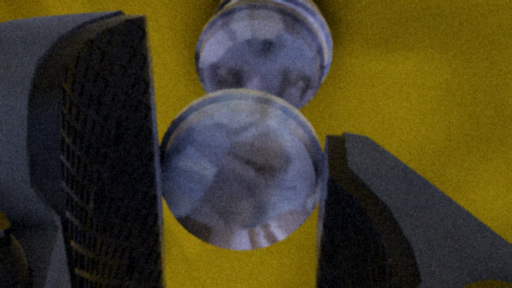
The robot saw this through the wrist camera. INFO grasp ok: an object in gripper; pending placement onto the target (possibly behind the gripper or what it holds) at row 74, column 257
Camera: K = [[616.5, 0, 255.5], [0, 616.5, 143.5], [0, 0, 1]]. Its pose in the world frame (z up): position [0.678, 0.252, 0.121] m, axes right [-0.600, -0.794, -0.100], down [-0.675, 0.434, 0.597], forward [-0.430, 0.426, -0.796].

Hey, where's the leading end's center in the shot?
(241, 165)
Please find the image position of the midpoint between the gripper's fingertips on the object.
(241, 163)
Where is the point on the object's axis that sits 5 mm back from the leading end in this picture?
(239, 179)
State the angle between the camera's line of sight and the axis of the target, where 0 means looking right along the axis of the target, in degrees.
31
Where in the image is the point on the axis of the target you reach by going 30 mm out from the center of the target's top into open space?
(238, 172)
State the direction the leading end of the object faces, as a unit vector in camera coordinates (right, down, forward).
[0.06, -0.40, 0.92]
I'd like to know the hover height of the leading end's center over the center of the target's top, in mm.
28
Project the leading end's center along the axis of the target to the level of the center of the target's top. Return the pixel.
(258, 74)
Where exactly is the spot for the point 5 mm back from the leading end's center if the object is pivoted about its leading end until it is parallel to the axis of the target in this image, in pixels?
(237, 186)
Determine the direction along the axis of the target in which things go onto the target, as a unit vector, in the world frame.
[0.00, 0.00, -1.00]
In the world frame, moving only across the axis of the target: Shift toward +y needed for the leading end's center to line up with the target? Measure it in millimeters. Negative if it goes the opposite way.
0
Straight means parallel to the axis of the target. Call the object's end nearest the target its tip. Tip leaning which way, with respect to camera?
Away from the camera.
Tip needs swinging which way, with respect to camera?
Toward the camera.
